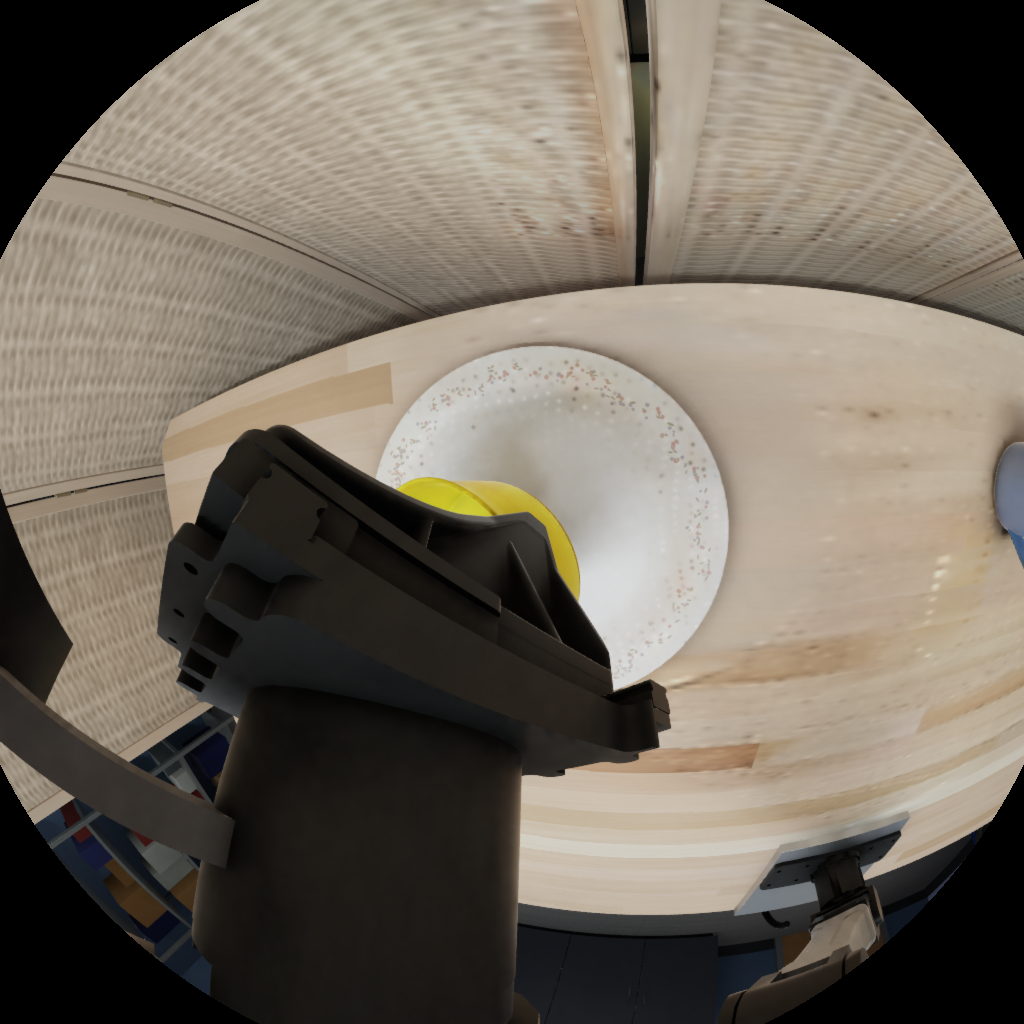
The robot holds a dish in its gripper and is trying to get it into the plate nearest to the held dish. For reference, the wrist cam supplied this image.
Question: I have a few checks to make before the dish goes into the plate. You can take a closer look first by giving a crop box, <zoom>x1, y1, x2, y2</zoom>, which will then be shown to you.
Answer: <zoom>190, 230, 780, 820</zoom>
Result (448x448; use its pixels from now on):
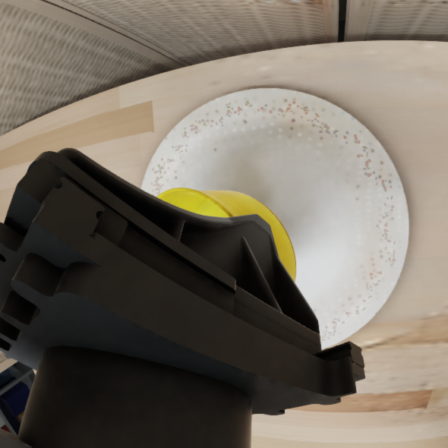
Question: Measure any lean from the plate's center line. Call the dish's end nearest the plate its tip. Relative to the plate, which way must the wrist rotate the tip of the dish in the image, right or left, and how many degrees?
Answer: Left, 22 degrees
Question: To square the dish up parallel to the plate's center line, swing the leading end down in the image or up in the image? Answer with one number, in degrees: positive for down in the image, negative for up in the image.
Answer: 4
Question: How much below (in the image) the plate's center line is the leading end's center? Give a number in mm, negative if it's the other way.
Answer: -1.4
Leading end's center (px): (240, 255)
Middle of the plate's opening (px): (260, 240)
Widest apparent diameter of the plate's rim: 260 px
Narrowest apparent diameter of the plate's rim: 248 px
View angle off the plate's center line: 21°
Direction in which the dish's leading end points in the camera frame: [0.61, -0.23, 0.76]
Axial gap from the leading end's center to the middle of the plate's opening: 48.1 mm
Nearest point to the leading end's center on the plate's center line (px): (245, 258)
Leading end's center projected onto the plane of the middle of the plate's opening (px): (256, 238)
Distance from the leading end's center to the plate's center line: 4.2 mm
